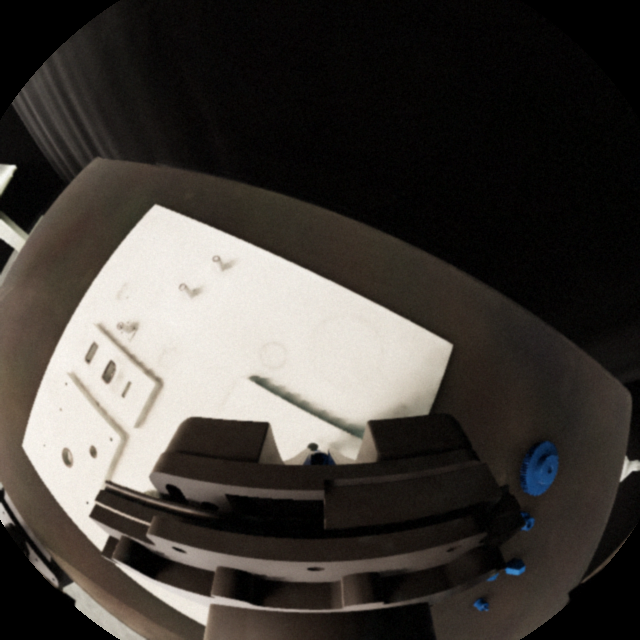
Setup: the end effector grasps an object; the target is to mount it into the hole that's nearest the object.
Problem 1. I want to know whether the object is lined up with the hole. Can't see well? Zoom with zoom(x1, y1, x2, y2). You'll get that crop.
zoom(280, 410, 380, 510)
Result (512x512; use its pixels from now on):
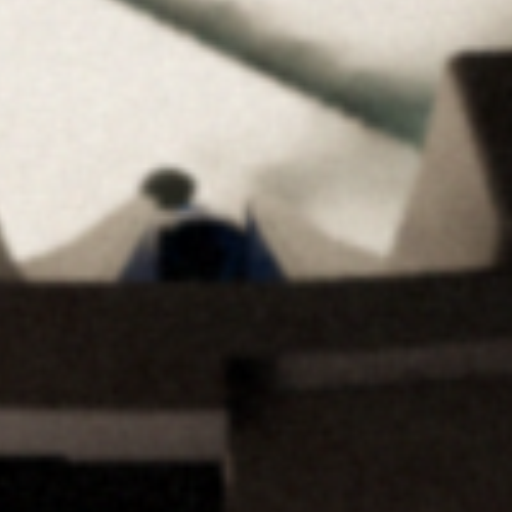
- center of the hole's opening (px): [169, 196]
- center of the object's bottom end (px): [195, 230]
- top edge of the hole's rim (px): [169, 167]
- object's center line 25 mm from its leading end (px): [202, 262]
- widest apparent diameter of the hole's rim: 62 px
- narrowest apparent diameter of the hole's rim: 58 px
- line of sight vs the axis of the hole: 9 degrees
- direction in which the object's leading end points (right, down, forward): [-0.04, 0.35, 0.94]
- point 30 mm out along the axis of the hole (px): [175, 231]
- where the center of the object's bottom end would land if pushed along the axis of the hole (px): [192, 217]

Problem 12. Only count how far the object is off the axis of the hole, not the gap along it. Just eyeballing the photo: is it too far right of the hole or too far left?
It's too far right.

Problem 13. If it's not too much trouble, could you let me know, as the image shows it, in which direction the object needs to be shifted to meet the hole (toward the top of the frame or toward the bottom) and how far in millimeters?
Toward the top of the frame, 3.1 mm

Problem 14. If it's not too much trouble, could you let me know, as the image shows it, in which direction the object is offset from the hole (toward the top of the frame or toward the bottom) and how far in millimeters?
Toward the bottom of the frame, 3.1 mm

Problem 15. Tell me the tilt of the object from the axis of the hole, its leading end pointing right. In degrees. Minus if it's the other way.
0
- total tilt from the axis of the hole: 1 degree
